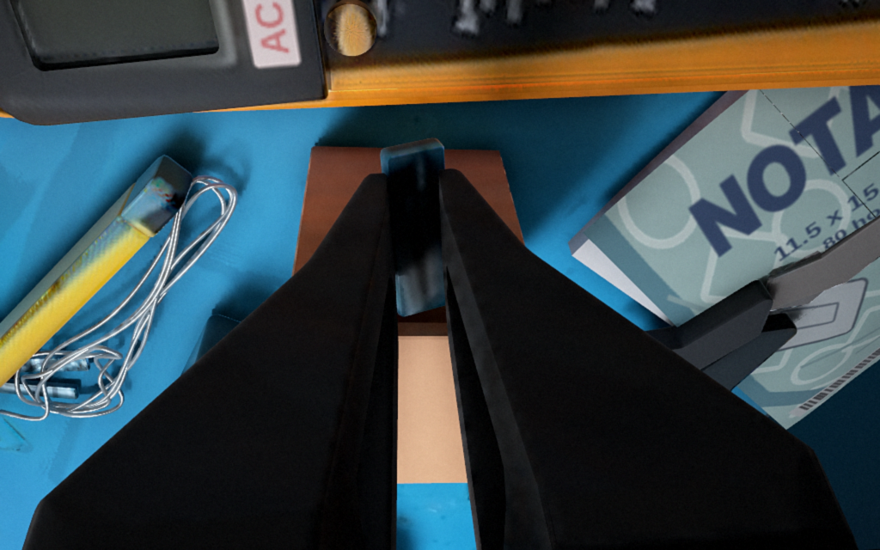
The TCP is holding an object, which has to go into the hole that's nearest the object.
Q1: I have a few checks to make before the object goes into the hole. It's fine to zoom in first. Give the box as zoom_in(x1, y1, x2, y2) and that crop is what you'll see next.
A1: zoom_in(280, 120, 590, 430)
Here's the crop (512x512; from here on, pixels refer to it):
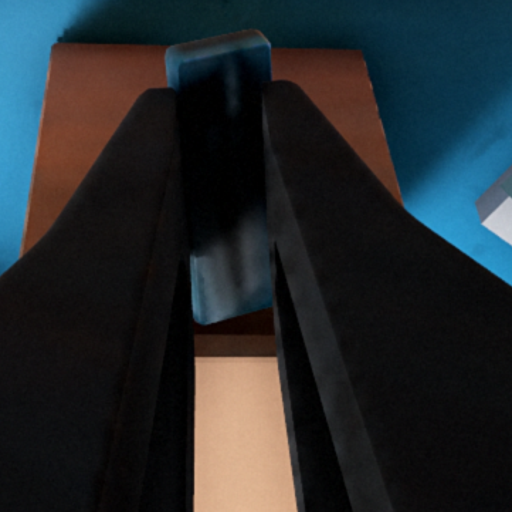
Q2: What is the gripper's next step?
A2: Swing the object's tail end 5 degrees right, pivoting on its leading end. Roll it 18 degrees clockwise, as seen from its tail end. Move the object 3.0 mm to the far side. Then push it straight in.
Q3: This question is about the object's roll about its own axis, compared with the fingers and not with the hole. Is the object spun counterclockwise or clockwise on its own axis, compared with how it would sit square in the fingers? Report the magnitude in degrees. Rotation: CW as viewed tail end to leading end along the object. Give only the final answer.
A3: Counterclockwise, 19 degrees
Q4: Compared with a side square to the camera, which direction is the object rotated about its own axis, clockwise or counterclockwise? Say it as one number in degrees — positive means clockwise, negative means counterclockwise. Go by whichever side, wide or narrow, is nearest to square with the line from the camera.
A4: -19
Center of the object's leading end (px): (234, 308)
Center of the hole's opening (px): (237, 312)
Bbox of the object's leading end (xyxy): [184, 285, 285, 331]
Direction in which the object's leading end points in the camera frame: [0.04, 0.82, 0.57]
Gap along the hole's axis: 2.9 mm
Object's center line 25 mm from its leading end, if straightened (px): (246, 85)
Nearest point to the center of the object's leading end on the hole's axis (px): (238, 290)
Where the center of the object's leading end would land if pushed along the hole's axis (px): (233, 330)
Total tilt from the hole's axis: 5 degrees
